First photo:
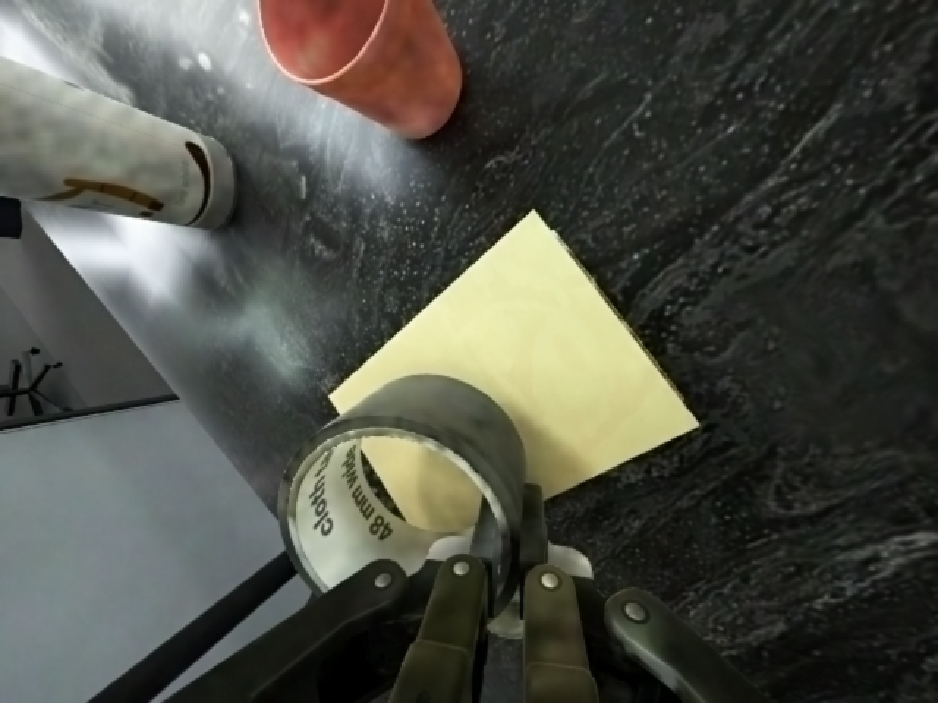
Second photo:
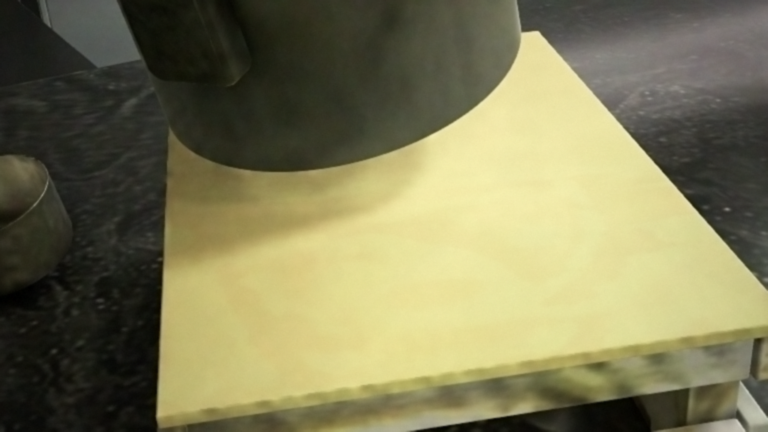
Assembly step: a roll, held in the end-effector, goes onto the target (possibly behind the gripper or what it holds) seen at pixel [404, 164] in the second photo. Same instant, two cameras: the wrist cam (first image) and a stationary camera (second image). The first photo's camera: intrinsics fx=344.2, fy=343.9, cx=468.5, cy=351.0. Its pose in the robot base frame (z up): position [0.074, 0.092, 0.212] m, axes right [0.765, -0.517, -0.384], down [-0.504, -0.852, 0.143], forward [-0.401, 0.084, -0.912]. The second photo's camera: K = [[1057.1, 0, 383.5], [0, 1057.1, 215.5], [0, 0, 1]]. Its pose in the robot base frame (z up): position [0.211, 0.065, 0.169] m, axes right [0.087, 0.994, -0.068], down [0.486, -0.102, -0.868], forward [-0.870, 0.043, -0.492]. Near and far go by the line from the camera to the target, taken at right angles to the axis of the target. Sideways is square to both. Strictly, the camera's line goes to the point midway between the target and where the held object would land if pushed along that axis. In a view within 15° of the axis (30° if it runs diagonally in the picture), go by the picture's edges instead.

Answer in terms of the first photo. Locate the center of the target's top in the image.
[473, 408]
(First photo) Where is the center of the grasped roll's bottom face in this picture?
[433, 463]
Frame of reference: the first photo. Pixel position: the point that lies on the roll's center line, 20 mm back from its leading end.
[419, 488]
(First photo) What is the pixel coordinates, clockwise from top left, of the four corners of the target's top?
[326, 396], [533, 207], [702, 425], [428, 558]
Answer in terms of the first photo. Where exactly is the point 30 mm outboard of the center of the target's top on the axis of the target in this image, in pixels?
[446, 429]
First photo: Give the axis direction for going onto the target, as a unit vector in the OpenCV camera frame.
[0.38, -0.14, 0.91]
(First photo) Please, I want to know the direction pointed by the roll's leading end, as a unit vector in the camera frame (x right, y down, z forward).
[0.18, -0.20, 0.96]
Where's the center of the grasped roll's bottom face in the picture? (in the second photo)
[340, 60]
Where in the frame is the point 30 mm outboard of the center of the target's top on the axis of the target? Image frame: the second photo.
[396, 41]
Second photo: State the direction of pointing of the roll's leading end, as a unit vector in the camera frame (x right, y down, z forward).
[0.22, 0.76, 0.62]
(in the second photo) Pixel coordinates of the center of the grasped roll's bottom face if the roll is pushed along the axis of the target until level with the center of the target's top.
[346, 126]
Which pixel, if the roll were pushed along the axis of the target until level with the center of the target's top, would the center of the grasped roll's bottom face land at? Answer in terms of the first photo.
[449, 448]
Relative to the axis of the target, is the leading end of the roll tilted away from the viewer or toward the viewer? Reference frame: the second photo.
away
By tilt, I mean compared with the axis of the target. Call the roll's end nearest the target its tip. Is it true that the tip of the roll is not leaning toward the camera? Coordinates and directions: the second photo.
Yes
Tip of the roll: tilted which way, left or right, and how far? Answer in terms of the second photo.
9° to the right
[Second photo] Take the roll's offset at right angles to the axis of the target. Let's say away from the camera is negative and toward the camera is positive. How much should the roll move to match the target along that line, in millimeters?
+24.0 mm
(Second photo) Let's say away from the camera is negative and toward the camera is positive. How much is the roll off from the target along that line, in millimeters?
-24.0 mm
